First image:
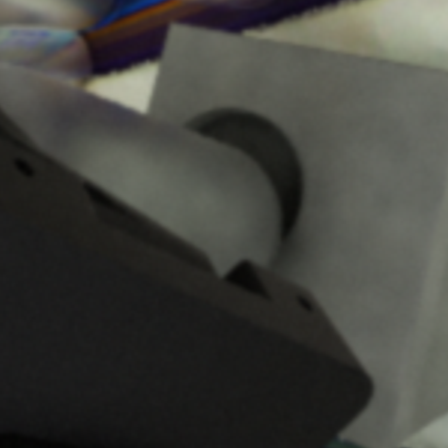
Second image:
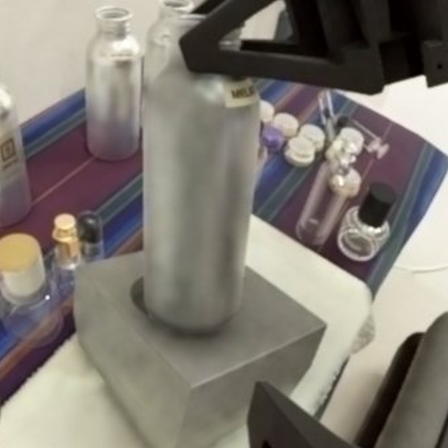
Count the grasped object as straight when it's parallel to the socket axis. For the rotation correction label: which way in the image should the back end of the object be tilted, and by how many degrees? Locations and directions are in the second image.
Right, 6°
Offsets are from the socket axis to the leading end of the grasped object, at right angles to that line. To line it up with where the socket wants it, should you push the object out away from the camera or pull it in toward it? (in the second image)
Push out
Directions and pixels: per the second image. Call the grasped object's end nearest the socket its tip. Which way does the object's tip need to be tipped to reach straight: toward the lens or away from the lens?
Toward the lens, by 4°.
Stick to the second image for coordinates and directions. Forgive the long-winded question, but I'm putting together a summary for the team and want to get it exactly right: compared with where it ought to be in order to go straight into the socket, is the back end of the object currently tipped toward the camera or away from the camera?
Toward
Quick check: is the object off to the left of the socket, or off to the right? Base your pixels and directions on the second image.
It's off to the right.
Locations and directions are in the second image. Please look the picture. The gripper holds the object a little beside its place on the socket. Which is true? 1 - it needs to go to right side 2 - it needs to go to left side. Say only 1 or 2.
2
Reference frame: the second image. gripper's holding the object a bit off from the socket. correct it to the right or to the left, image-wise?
to the left
